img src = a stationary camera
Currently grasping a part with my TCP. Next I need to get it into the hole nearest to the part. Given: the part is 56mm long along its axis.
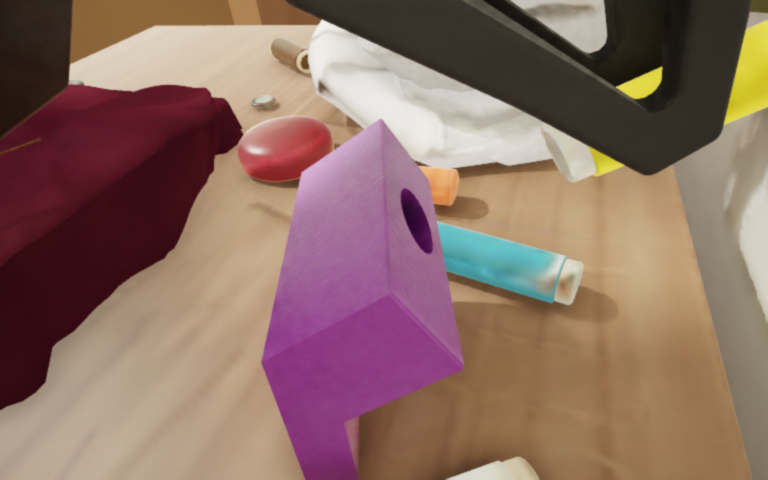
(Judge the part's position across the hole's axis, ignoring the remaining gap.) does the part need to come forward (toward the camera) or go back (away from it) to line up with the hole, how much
forward, 1.6 mm

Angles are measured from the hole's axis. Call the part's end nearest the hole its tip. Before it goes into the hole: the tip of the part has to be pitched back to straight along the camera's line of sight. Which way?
Away from the lens

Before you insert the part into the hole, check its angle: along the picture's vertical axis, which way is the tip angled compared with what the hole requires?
Up

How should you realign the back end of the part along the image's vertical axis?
Tilt it up

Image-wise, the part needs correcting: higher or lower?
Higher

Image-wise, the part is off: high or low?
Low

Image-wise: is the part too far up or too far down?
Too far down
